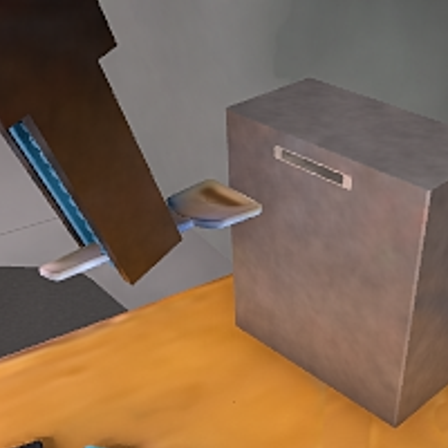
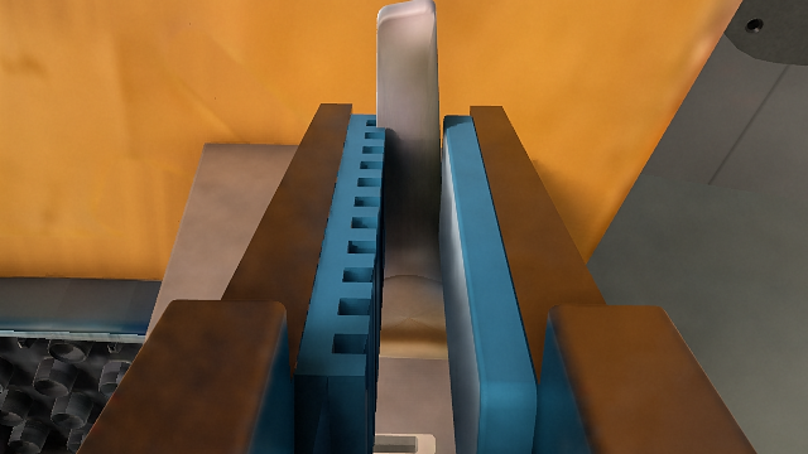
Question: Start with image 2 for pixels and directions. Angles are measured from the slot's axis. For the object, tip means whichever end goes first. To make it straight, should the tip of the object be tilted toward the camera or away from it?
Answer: The tip should be tilted 2.3° toward the camera.
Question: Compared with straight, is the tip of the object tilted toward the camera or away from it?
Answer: The tip is tilted 2.3° away from the camera.
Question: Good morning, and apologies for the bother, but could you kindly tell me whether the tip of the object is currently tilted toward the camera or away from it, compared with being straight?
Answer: Away
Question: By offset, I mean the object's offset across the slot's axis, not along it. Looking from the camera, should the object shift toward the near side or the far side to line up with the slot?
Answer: Near side
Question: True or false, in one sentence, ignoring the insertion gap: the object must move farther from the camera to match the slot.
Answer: False, it must not move farther from the camera.
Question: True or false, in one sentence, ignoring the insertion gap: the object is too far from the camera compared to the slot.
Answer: True, it is too far from the camera.
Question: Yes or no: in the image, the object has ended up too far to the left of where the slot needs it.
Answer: No
